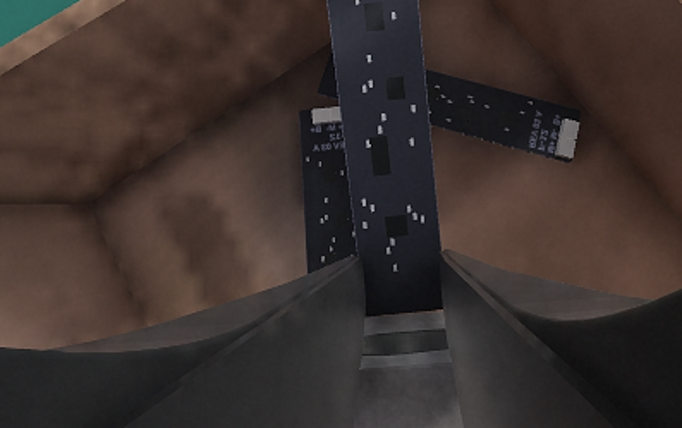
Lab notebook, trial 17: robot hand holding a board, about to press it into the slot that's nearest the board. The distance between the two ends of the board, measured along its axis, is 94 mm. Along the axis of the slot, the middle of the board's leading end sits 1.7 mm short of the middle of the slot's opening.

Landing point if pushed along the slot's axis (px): [406, 318]
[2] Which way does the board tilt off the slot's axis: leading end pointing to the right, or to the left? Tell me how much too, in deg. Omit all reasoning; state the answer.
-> 1° right
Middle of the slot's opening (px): [409, 342]
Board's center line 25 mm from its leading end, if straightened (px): [397, 210]
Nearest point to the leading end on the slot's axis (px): [408, 334]
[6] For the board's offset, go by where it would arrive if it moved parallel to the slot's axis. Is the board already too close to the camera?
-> No
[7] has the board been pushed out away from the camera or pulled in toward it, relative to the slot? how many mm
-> pushed out away from the camera, 8.7 mm
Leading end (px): [405, 312]
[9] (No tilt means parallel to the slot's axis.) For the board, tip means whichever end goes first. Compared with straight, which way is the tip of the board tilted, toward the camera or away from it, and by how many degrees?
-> Away from the camera, 3°
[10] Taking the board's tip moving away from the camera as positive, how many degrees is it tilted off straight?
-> 3°
